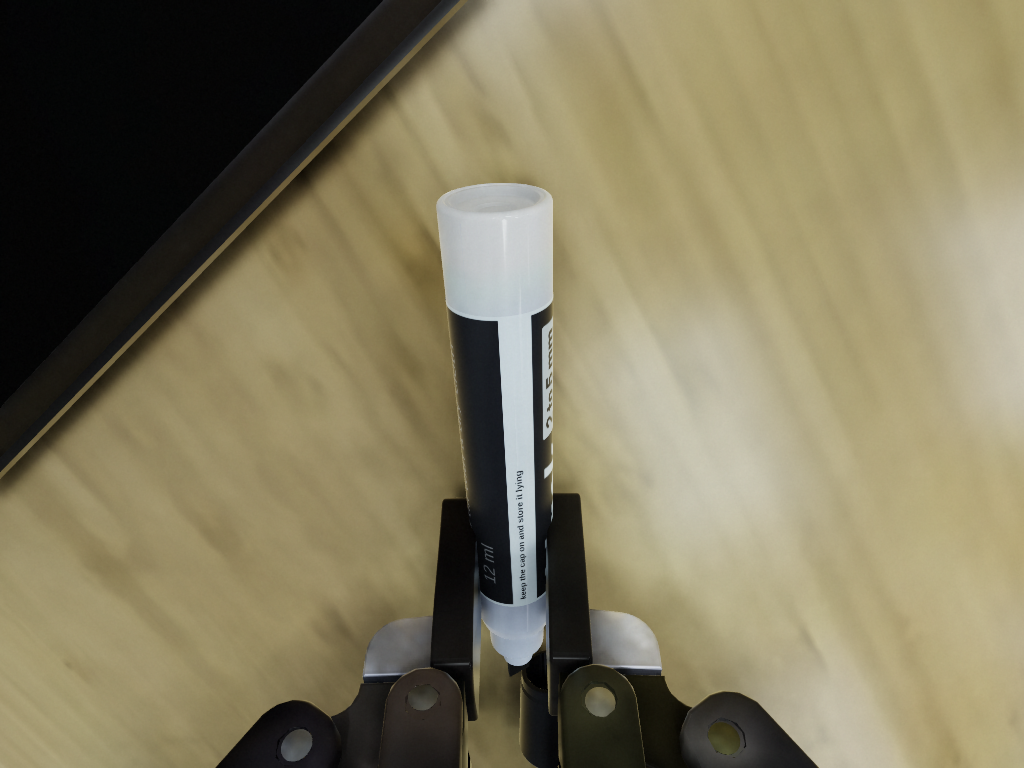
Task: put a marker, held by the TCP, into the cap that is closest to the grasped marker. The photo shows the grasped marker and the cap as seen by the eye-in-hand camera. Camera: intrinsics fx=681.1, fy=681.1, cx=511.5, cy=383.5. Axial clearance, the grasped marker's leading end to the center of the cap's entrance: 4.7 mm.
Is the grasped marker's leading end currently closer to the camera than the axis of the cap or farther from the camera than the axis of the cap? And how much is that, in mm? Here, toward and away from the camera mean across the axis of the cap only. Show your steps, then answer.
Leading end at [515, 672], cap at [552, 670]
Gap along the axis ≈ 4.7 mm
Pushed straight in, it lands at [516, 688]
Its miss has a component of 16.6 px closer to the camera
Scale that way ≈ 3.07 px/mm
Offset = 16.6 / 3.07 = 5.4 mm
=> 5.4 mm closer
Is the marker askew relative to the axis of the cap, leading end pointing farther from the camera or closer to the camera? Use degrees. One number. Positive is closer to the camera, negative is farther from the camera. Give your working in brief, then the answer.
Leading end at [515, 672]
50 mm back along its center line: [506, 513]
If it were straight, that would be at [503, 485]
The difference has a component of 23.4 px closer to the camera
At about 2.41 px/mm, that's 23.4 / 2.41 = 9.7 mm
Its rear end leans asin(9.7 / 50) = 11° that way, so its leading end points farther from the camera
=> -11
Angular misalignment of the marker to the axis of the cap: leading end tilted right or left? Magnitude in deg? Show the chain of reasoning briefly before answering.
Leading end at [515, 672]
50 mm back along its center line: [506, 513]
If it were straight, that would be at [503, 485]
The difference has a component of 2.7 px right
At about 4.84 px/mm, that's 2.7 / 4.84 = 0.6 mm
Its rear end leans asin(0.6 / 50) = 1° that way, so its leading end points left
=> 1° left
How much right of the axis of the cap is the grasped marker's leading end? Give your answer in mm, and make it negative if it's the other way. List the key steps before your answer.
Leading end at [515, 672], cap at [552, 670]
Gap along the axis ≈ 4.7 mm
Pushed straight in, it lands at [516, 688]
Its miss has a component of 36.9 px left
Scale that way ≈ 4.1 px/mm
Offset = 36.9 / 4.1 = 9.0 mm
=> -9.0
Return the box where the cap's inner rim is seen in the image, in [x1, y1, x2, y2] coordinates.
[526, 651, 578, 690]
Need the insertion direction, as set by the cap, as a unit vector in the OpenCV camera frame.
[0.05, 0.94, 0.34]
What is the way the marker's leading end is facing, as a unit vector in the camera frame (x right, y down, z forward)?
[0.04, 0.86, 0.51]
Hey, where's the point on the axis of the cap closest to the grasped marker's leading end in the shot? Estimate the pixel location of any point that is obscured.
[551, 654]
